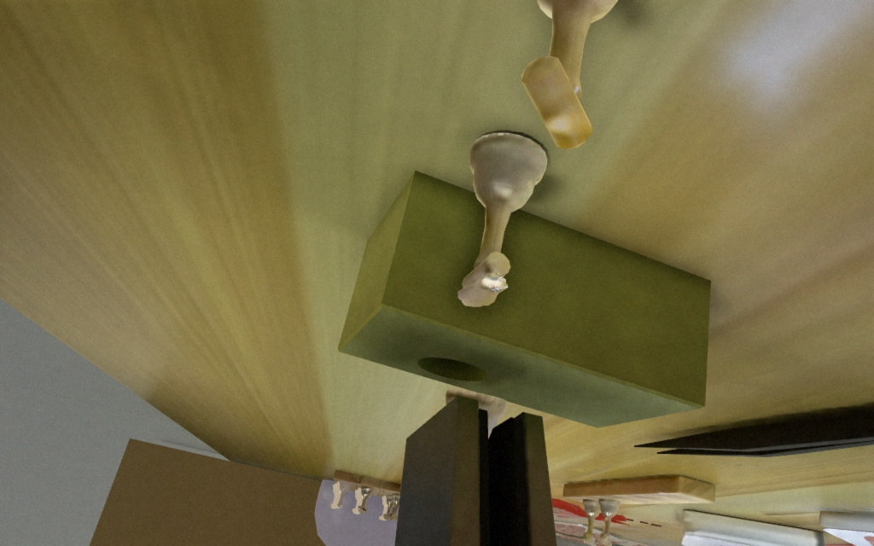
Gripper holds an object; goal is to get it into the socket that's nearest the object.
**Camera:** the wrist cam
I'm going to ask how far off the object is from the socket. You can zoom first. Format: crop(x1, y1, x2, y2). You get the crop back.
crop(400, 270, 590, 460)
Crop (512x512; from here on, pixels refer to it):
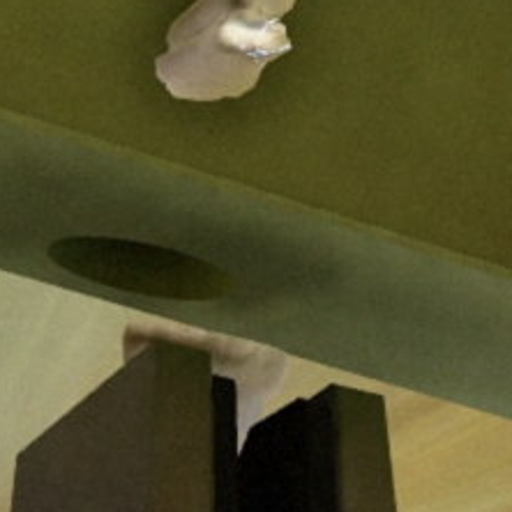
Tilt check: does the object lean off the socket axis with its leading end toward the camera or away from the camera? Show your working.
If it were straight, the object would be seen about 77° from end-on
It's seen about 84° from end-on
Its tail end leans 84 - 77 = 7° away from the camera, so its leading end points toward the camera
So: toward
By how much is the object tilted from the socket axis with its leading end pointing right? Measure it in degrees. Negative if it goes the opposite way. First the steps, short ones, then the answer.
Leading end at (206, 340)
10 mm back along its center line: (182, 480)
If it were straight, that would be at (181, 478)
The difference has a component of 2.2 px right
At about 14.29 px/mm, that's 2.2 / 14.29 = 0.2 mm
Its tail end leans asin(0.2 / 10) = 1° that way, so its leading end points left
So: -1
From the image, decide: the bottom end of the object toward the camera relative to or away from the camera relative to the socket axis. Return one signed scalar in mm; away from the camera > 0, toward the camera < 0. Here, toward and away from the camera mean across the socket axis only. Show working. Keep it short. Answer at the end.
Leading end at (206, 340), socket at (141, 269)
Gap along the axis ≈ 3.5 mm
Pushed straight in, it lands at (215, 294)
Its miss has a component of 9.2 px away from the camera
Scale that way ≈ 3.59 px/mm
Offset = 9.2 / 3.59 = 2.6 mm
So: 2.6
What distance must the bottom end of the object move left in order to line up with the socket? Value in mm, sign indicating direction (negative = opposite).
5.5
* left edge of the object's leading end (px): (123, 324)
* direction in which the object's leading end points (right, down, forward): [0.19, -0.94, 0.28]
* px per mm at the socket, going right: 13.9
